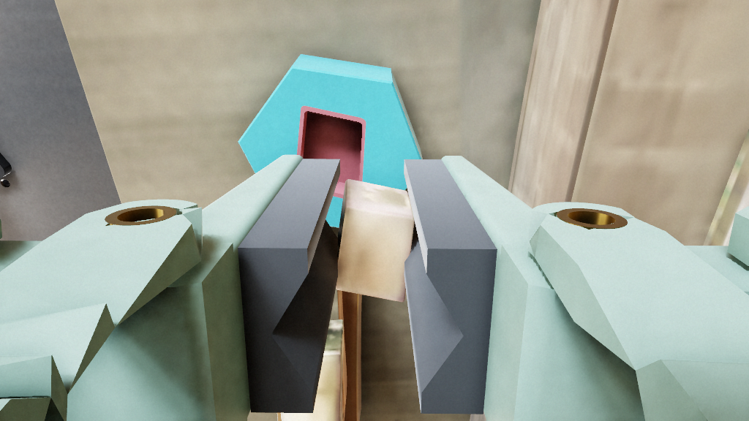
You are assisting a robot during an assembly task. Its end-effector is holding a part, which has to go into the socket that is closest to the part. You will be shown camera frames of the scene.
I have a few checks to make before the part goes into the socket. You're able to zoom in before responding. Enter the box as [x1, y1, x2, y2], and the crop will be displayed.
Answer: [260, 80, 510, 330]
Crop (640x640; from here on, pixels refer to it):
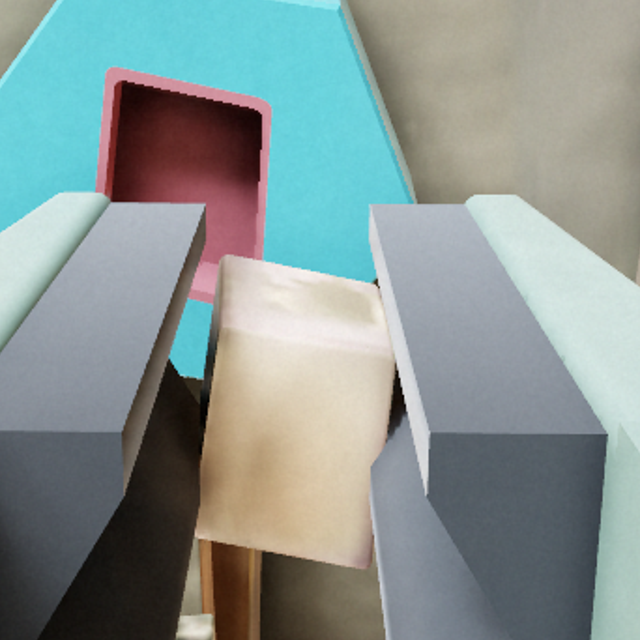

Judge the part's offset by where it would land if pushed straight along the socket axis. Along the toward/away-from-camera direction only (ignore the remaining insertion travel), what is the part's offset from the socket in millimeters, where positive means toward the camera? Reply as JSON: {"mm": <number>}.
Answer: {"mm": -3.4}

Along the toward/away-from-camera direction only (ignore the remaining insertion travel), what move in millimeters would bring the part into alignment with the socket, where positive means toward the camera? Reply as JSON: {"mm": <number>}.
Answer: {"mm": 3.4}

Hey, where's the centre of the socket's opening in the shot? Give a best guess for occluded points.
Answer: (186, 195)

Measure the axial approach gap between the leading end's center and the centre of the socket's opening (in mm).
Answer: 29.3 mm

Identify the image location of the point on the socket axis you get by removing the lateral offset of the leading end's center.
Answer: (158, 324)

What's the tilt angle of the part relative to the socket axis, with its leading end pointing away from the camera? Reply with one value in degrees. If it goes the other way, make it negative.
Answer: 1

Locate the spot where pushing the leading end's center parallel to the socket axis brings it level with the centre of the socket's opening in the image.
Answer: (293, 238)

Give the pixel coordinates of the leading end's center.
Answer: (293, 375)

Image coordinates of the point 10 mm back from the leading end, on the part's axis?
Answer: (292, 437)

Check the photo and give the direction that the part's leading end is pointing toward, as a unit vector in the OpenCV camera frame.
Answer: [0.01, -0.45, 0.89]

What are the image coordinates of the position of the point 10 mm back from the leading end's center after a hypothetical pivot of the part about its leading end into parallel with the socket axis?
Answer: (292, 438)
